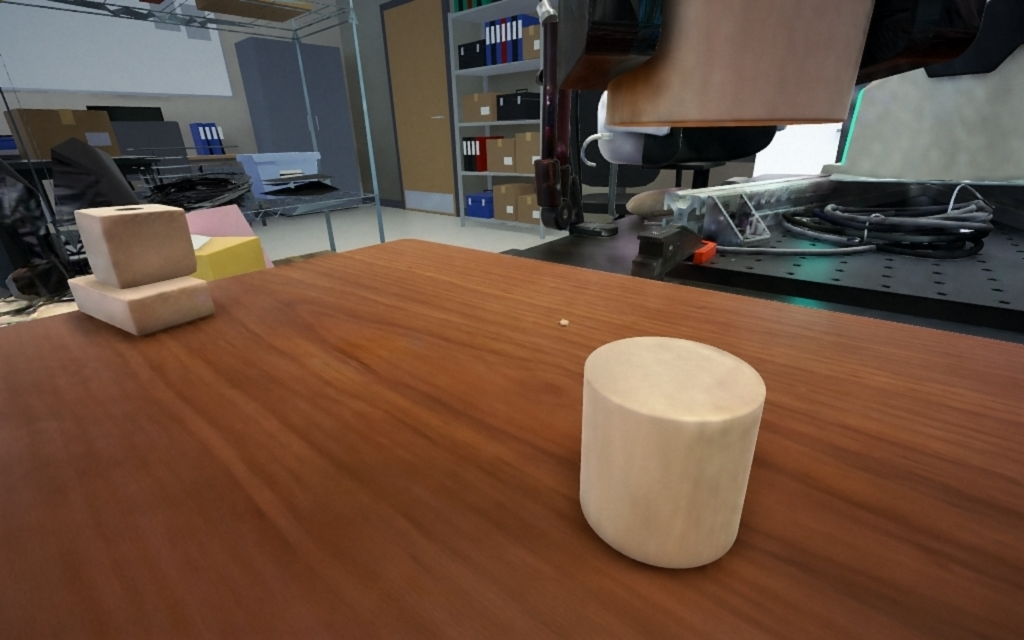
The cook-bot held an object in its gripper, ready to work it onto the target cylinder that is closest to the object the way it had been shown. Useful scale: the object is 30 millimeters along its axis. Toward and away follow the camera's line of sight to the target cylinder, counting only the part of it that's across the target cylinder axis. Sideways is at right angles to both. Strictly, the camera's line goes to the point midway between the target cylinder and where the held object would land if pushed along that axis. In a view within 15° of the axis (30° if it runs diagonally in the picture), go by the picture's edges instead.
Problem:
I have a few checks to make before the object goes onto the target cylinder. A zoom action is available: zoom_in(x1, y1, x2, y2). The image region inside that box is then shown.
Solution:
zoom_in(404, 0, 1024, 620)
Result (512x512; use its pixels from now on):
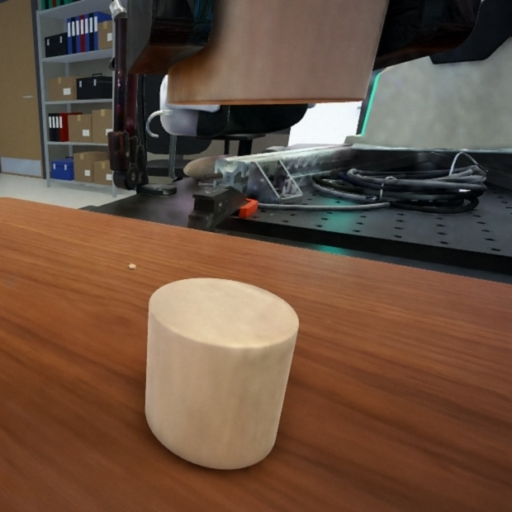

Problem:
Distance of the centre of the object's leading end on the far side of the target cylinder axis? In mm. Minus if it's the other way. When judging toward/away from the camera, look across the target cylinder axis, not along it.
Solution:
-2

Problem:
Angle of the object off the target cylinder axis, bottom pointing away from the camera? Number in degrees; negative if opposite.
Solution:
0

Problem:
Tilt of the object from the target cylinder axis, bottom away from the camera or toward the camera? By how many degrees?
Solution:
0 degrees

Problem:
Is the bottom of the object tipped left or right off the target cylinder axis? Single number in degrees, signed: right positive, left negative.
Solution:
-1
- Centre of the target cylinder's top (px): [219, 305]
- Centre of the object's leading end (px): [257, 102]
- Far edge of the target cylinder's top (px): [224, 278]
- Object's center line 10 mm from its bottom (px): [267, 30]
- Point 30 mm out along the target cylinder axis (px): [237, 154]
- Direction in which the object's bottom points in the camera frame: [0.01, 0.93, 0.37]
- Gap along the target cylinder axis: 38 mm
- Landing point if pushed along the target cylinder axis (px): [230, 312]
